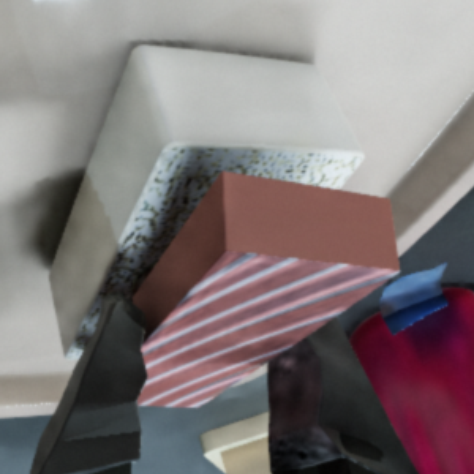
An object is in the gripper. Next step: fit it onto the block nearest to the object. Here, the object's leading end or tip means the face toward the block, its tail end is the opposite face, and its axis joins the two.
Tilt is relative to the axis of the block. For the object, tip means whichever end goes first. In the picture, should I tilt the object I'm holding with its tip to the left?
Yes
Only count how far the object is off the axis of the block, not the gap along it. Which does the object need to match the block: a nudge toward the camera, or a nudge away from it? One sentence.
It needs a nudge away from the camera.
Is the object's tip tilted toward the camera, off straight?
Yes.
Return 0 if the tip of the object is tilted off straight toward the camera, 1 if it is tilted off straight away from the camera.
0
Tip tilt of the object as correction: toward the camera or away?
As correction, the tip should be tilted 2° away from the camera.
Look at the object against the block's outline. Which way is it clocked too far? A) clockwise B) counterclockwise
B
